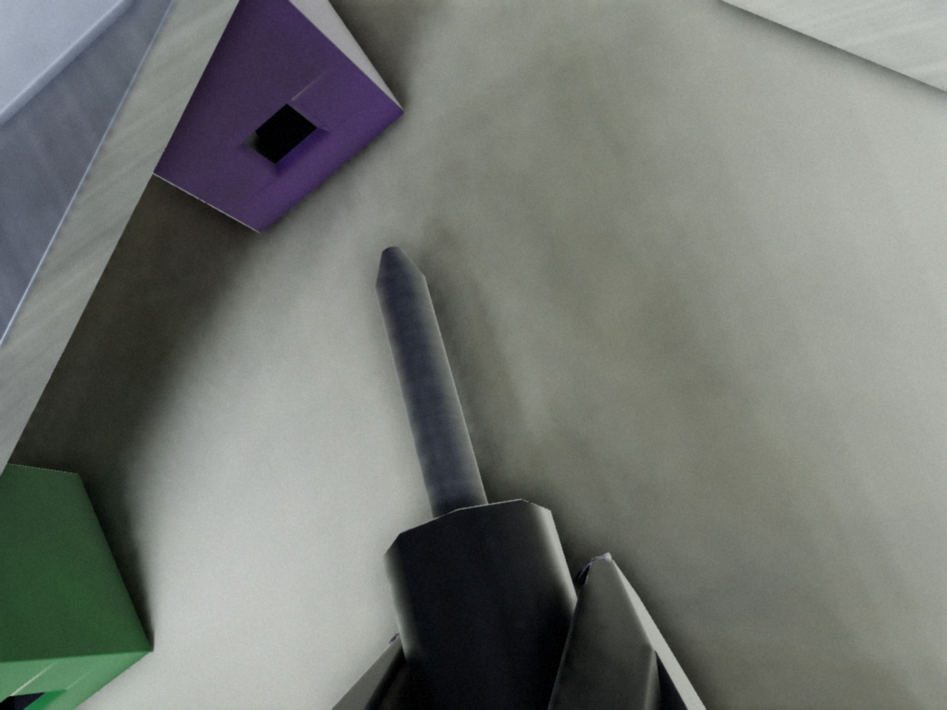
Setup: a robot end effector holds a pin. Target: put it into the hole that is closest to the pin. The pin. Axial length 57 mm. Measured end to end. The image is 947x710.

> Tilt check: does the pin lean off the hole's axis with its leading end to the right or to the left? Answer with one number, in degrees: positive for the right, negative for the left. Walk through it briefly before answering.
Leading end at [390, 249]
30 mm back along its center line: [467, 538]
If it were straight, that would be at [548, 503]
The difference has a component of 86.8 px to the left
At about 11.53 px/mm, that's 86.8 / 11.53 = 7.5 mm
Its back end leans asin(7.5 / 30) = 14° that way, so its leading end points to the right
Answer: 14
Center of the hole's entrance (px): [282, 138]
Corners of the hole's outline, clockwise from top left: [243, 145], [287, 106], [320, 131], [278, 168]
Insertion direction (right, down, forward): [-0.49, -0.78, 0.39]
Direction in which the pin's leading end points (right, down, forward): [-0.26, -0.88, 0.41]
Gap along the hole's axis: 17.9 mm
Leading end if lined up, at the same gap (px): [358, 265]
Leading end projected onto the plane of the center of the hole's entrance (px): [313, 125]
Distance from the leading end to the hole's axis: 3.6 mm
